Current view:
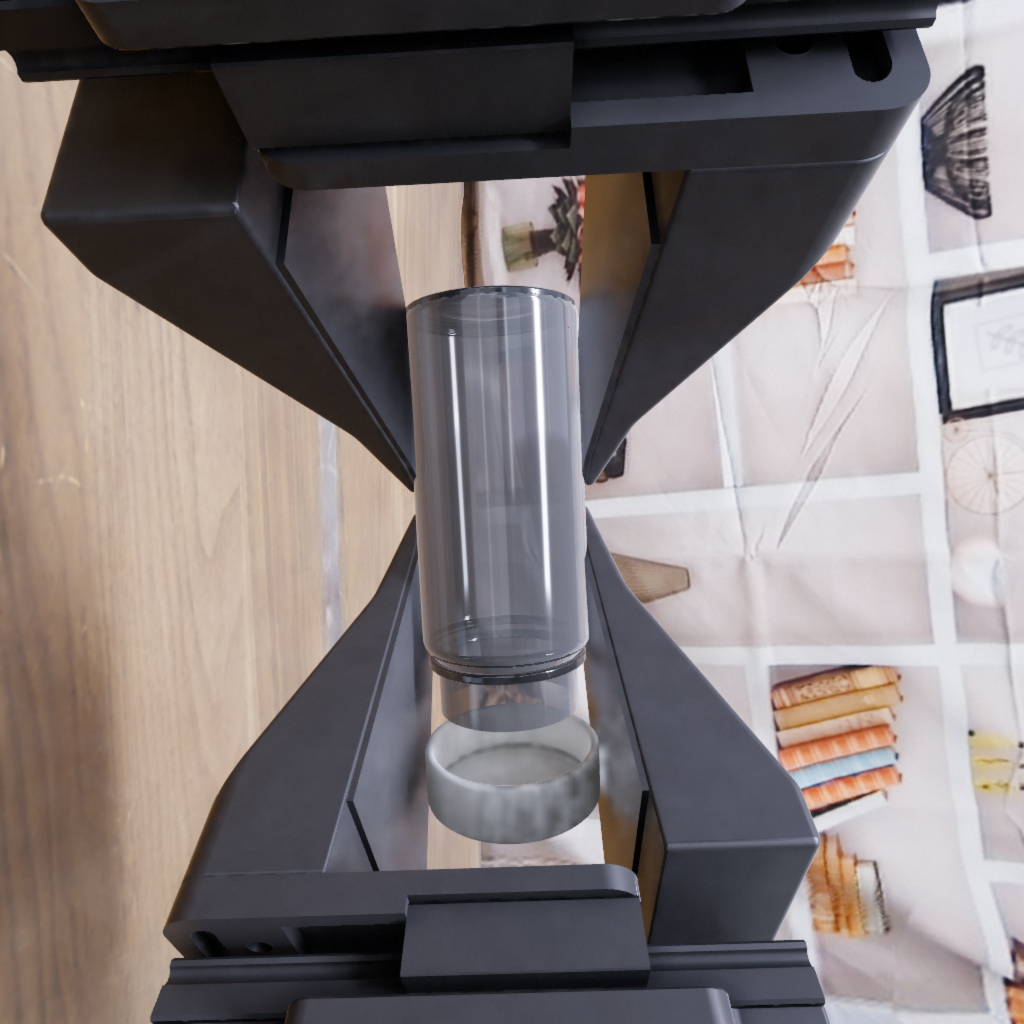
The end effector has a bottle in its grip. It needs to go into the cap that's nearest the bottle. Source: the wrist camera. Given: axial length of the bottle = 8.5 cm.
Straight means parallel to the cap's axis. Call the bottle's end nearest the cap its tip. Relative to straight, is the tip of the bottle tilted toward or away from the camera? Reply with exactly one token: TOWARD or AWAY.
TOWARD

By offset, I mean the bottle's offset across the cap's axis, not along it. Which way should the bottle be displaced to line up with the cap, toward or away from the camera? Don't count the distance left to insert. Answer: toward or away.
toward

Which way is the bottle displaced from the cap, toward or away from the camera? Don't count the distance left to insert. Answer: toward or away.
away

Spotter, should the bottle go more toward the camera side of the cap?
Yes
